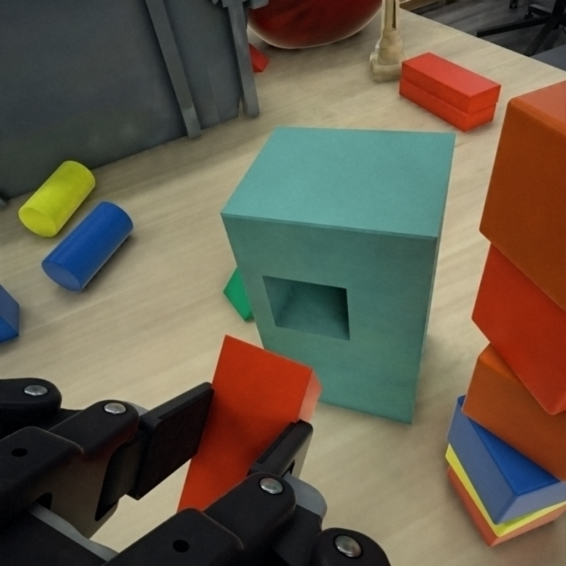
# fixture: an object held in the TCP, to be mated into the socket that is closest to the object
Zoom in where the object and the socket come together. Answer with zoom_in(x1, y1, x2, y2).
zoom_in(150, 210, 470, 530)
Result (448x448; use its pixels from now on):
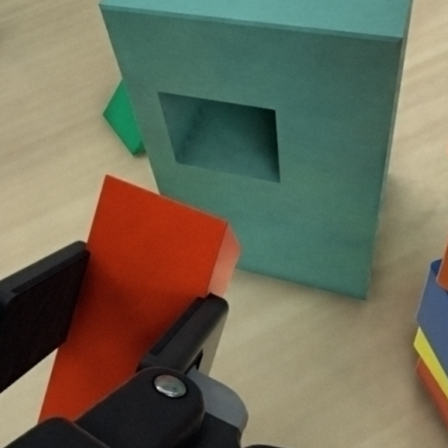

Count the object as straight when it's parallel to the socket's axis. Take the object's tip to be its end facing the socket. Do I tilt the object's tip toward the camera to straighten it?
No.

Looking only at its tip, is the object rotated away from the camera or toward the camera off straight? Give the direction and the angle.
Toward the camera, 19°

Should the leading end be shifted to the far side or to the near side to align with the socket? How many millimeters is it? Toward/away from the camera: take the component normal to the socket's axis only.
Far side, 2 mm

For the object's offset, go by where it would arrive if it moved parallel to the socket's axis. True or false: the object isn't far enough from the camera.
True

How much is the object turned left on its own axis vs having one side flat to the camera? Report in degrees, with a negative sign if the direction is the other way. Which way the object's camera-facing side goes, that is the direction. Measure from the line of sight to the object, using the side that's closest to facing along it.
16

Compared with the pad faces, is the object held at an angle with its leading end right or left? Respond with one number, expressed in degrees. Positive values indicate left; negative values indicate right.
0

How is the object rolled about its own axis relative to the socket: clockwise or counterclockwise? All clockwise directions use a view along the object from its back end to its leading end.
Clockwise

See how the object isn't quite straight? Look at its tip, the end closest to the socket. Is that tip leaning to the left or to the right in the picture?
Right

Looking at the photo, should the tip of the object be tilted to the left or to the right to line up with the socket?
To the left.

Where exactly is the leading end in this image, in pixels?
[177, 213]

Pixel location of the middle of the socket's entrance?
[220, 138]

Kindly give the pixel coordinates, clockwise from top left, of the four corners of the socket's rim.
[156, 91], [275, 109], [280, 183], [176, 162]

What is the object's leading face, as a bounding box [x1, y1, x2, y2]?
[105, 173, 242, 248]

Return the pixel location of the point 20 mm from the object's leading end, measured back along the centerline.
[142, 295]

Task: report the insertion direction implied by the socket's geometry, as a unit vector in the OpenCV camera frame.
[0.33, -0.73, 0.60]

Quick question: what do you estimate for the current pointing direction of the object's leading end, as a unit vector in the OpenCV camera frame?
[0.40, -0.86, 0.31]

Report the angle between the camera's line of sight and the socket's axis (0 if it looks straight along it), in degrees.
55°

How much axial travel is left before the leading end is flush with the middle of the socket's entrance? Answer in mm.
26 mm

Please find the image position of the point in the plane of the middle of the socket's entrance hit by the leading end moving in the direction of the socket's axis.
[211, 129]

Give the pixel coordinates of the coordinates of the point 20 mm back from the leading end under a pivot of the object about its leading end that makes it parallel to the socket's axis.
[146, 291]
